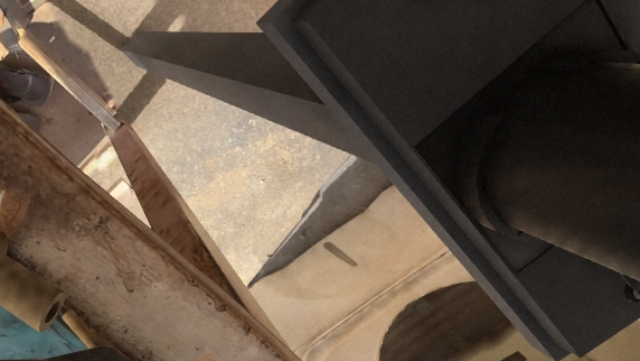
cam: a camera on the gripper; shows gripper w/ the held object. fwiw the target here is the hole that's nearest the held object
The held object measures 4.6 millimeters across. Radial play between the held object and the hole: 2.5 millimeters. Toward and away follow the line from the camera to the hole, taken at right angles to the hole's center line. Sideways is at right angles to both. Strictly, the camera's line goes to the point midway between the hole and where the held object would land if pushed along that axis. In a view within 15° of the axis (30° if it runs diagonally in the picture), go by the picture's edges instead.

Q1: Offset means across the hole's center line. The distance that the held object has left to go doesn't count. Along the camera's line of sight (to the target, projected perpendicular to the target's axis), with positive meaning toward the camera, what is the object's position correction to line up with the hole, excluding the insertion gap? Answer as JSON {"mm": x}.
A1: {"mm": -8}
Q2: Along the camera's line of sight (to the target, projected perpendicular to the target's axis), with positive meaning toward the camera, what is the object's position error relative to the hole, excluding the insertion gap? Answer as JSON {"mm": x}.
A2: {"mm": 8}
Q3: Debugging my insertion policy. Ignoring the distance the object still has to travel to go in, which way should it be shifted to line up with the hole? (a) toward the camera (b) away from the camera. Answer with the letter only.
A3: b
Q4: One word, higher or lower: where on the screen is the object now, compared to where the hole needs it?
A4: higher
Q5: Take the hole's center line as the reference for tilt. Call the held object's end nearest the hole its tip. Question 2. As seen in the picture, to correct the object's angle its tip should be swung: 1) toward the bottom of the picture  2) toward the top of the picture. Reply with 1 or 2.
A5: 1
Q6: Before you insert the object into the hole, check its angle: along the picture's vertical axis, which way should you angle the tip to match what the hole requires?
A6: Down
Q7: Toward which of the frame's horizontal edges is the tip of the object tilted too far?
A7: Toward the top edge
